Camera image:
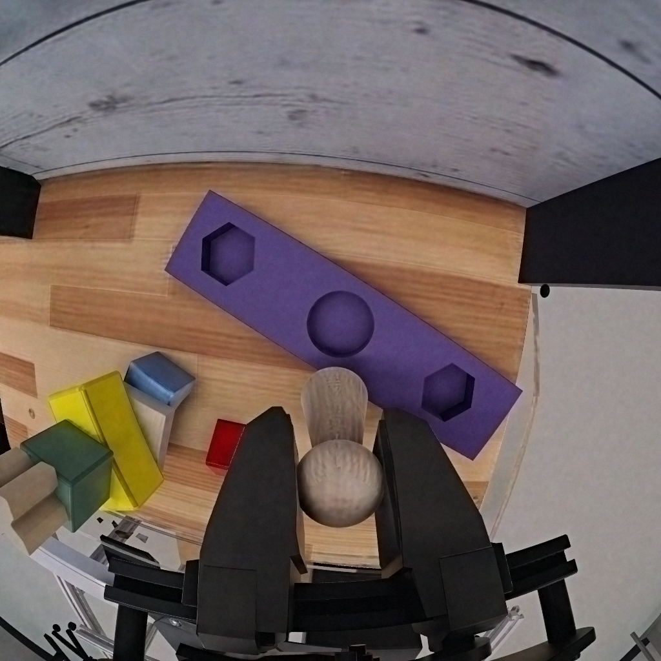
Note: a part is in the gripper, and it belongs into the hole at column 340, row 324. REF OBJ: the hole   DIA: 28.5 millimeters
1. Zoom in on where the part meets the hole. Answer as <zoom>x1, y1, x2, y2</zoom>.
<zoom>200, 200, 560, 560</zoom>
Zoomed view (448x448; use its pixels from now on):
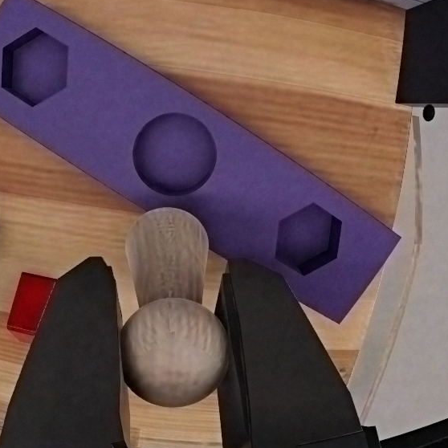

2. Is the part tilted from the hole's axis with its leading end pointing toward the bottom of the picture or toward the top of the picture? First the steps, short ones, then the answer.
Leading end at (166, 245)
50 mm back along its center line: (173, 352)
If it were straight, that would be at (161, 337)
The difference has a component of 15.2 px toward the bottom of the picture
At about 4.64 px/mm, that's 15.2 / 4.64 = 3.3 mm
Its tail end leans asin(3.3 / 50) = 4° that way, so its leading end points toward the top of the picture
=> Up

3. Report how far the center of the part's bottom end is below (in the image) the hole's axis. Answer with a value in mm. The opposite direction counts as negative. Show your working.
Leading end at (166, 245), hole at (174, 154)
Gap along the axis ≈ 25.8 mm
Pushed straight in, it lands at (168, 221)
Its miss has a component of 67.3 px toward the bottom of the picture
Scale that way ≈ 2.87 px/mm
Offset = 67.3 / 2.87 = 23.4 mm
=> 23.4

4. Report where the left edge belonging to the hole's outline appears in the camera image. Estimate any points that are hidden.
(132, 154)

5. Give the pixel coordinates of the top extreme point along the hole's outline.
(174, 112)

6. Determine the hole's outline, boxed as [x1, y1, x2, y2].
[132, 112, 216, 196]

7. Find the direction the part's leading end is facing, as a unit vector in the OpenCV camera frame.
[-0.01, -0.19, 0.98]

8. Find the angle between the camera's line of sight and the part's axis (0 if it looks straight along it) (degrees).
23

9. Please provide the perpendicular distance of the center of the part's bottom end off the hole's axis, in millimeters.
23.5
